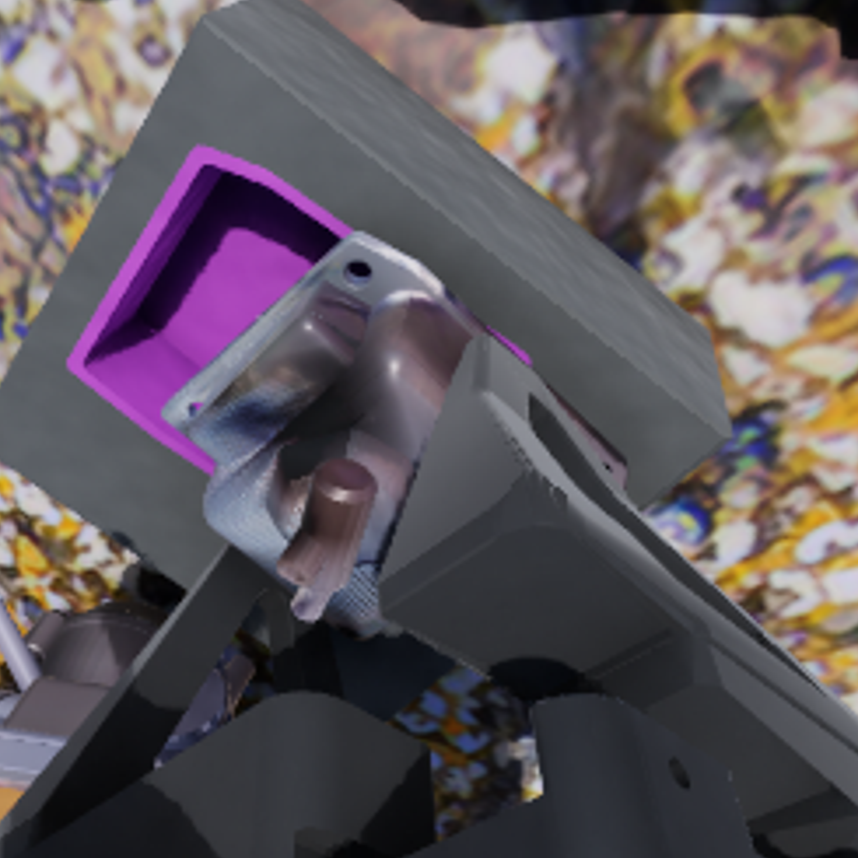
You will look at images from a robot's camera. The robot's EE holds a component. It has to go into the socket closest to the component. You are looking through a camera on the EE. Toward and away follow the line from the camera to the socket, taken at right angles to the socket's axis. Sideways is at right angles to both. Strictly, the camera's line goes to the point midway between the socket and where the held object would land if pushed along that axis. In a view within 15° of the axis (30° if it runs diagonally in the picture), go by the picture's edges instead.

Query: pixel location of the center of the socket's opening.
(287, 369)
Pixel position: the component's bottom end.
(393, 434)
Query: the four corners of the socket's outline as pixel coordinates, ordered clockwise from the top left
(220, 133), (524, 369), (339, 558), (77, 370)
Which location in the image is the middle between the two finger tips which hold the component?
(379, 453)
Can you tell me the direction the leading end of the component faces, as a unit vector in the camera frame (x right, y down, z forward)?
[0.17, -0.57, 0.81]
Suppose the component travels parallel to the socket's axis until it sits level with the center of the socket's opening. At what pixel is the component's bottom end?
(402, 411)
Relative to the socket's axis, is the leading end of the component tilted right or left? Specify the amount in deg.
Left, 5 degrees
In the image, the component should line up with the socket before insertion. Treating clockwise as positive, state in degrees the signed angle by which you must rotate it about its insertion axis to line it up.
-10°
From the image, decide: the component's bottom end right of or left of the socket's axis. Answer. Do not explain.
Right
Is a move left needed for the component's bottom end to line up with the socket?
Yes
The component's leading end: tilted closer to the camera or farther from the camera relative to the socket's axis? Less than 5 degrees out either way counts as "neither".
neither
